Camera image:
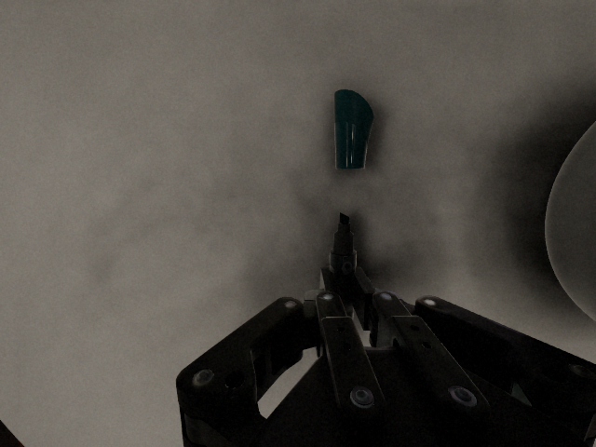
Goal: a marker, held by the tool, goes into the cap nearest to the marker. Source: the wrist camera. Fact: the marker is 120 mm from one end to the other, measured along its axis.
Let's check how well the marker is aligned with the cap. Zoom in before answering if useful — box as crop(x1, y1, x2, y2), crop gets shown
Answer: crop(290, 120, 430, 260)
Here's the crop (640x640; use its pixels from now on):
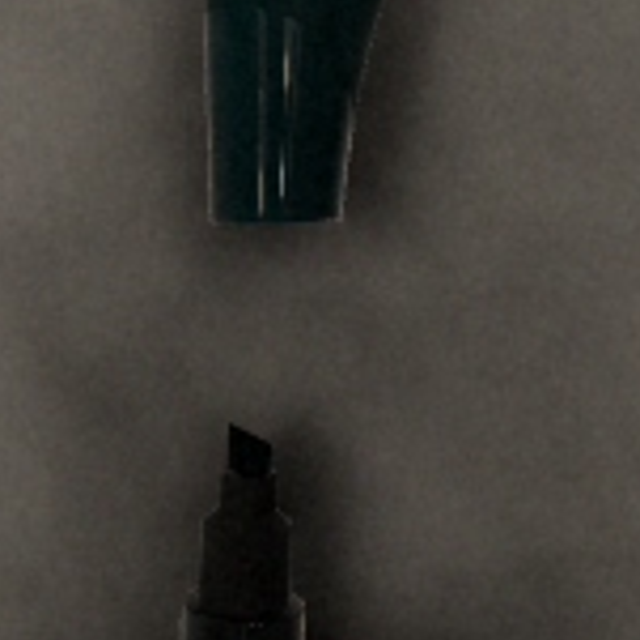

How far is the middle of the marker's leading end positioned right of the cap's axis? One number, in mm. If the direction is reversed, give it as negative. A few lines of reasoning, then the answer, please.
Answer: Leading end at [244, 424], cap at [275, 221]
Gap along the axis ≈ 25.6 mm
Pushed straight in, it lands at [248, 222]
Its miss has a component of 26.4 px left
Scale that way ≈ 8.07 px/mm
Offset = 26.4 / 8.07 = 3.3 mm
Answer: -3.3
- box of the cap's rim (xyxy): [221, 220, 330, 222]
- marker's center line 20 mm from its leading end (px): [238, 571]
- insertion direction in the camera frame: [-0.02, -0.97, -0.23]
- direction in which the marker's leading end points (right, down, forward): [0.00, -0.97, -0.22]
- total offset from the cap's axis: 3.9 mm
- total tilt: 1°
